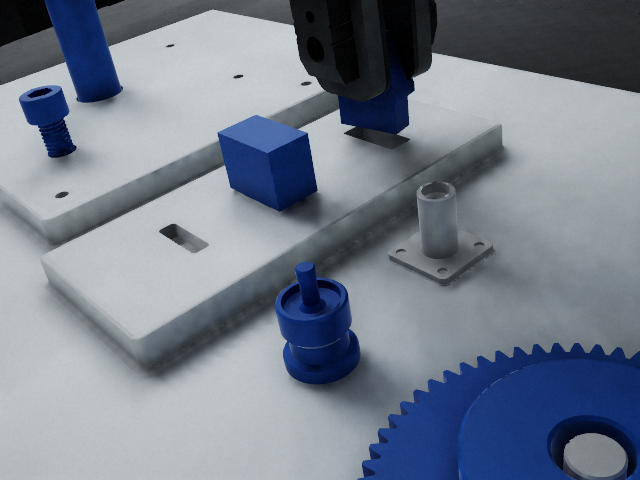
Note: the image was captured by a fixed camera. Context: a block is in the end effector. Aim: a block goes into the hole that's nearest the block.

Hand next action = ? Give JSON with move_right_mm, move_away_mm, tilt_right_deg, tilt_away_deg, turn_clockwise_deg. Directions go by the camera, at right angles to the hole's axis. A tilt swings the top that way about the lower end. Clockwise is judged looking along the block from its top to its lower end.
{"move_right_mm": 0.1, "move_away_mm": 0.2, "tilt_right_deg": -1, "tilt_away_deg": 1, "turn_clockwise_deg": 10}

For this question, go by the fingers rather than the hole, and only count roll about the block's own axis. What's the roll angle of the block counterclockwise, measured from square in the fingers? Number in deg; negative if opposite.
+12

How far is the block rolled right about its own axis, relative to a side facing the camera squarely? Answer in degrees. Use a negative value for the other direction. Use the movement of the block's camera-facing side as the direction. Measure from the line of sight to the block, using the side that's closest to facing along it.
-36

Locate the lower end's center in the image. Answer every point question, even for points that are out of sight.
(374, 124)

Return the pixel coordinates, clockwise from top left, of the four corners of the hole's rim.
(343, 133), (361, 123), (411, 138), (392, 148)

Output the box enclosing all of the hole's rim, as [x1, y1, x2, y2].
[343, 123, 411, 148]

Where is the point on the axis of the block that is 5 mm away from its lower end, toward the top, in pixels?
(373, 107)

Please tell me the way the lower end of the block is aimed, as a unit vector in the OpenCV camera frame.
[0.12, 0.83, 0.54]

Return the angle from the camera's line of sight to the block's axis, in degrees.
65°

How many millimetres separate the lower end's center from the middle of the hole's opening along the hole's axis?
3.7 mm

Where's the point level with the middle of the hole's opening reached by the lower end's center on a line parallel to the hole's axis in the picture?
(376, 136)

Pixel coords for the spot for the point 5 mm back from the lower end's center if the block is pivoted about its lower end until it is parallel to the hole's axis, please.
(372, 107)

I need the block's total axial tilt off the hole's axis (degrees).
2°
